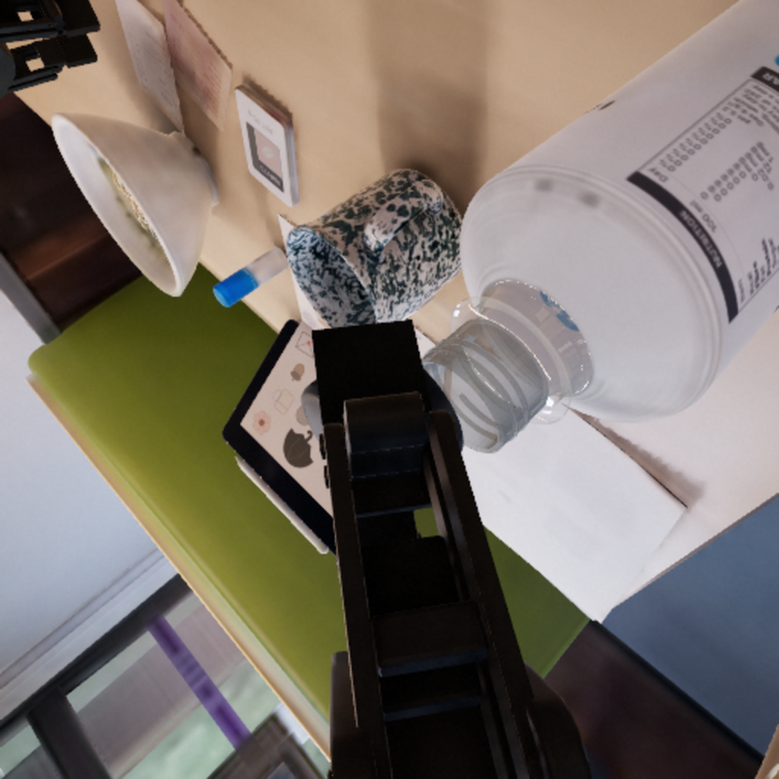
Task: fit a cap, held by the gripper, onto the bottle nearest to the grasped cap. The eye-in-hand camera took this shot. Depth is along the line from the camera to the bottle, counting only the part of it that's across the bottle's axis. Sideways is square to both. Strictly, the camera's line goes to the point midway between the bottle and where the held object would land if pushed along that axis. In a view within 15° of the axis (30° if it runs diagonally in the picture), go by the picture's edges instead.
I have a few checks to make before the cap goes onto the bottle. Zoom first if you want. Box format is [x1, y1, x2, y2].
[290, 260, 550, 520]
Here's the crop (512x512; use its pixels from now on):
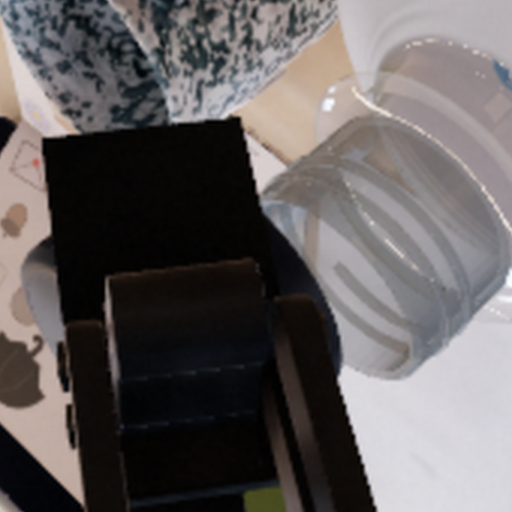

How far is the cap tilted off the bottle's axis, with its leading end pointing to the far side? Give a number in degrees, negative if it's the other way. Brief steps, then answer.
Leading end at (236, 273)
10 mm back along its center line: (167, 331)
If it were straight, that would be at (167, 332)
The difference has a component of 0.2 px to the near side
At about 3.11 px/mm, that's 0.2 / 3.11 = 0.1 mm
Its tail end leans asin(0.1 / 10) = 1° that way, so its leading end points to the far side
So: 1

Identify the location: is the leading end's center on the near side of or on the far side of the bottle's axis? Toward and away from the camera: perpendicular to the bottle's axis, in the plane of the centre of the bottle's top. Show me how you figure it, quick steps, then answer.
Leading end at (236, 273), bottle at (326, 291)
Gap along the axis ≈ 5.1 mm
Pushed straight on, it lands at (270, 245)
Its miss has a component of 11.3 px to the far side
Scale that way ≈ 4.0 px/mm
Offset = 11.3 / 4.0 = 2.8 mm
So: Far side

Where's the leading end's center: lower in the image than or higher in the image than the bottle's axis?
Higher
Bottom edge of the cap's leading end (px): (332, 384)
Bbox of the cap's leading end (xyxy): [137, 152, 345, 388]
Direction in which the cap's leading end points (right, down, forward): [0.72, -0.59, 0.37]
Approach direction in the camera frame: [0.71, -0.59, 0.37]
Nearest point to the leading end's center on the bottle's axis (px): (292, 321)
